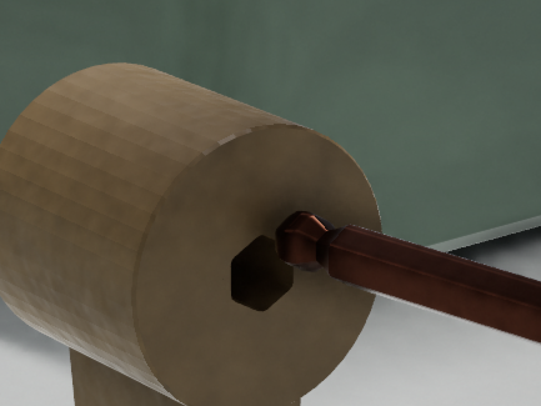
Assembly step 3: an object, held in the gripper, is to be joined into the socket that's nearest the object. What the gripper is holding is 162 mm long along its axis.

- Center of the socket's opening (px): (262, 273)
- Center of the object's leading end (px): (286, 235)
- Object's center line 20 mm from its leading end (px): (385, 266)
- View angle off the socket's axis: 38°
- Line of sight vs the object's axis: 45°
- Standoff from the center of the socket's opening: 2.5 mm
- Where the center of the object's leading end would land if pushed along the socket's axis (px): (276, 231)
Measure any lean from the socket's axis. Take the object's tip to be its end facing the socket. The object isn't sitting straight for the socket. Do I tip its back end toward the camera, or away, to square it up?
Toward
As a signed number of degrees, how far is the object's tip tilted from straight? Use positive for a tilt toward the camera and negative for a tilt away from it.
+6°
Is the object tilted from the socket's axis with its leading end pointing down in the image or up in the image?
Down
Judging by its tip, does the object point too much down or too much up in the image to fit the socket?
down
